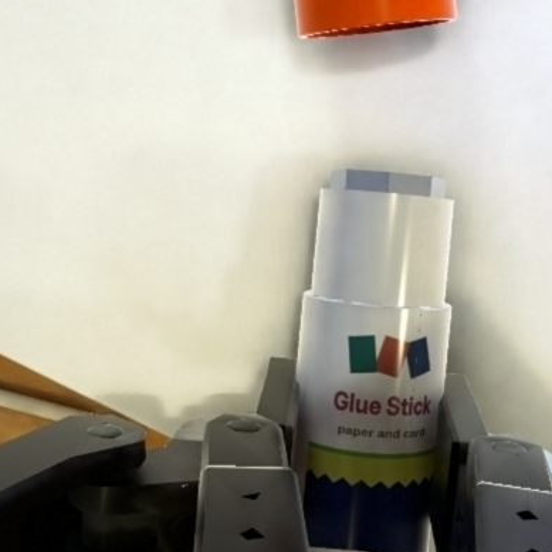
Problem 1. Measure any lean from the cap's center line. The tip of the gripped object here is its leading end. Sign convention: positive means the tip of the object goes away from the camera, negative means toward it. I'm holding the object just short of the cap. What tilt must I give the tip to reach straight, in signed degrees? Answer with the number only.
-10
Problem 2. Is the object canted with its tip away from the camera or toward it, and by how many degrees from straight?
Tip away from the camera, 10°
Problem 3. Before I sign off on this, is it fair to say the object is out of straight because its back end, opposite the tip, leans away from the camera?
No
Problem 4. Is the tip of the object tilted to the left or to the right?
The tip is tilted to the right.
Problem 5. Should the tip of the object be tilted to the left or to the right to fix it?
The tip should be tilted to the left.
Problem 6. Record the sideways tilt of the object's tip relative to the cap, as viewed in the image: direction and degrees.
Right, 11°
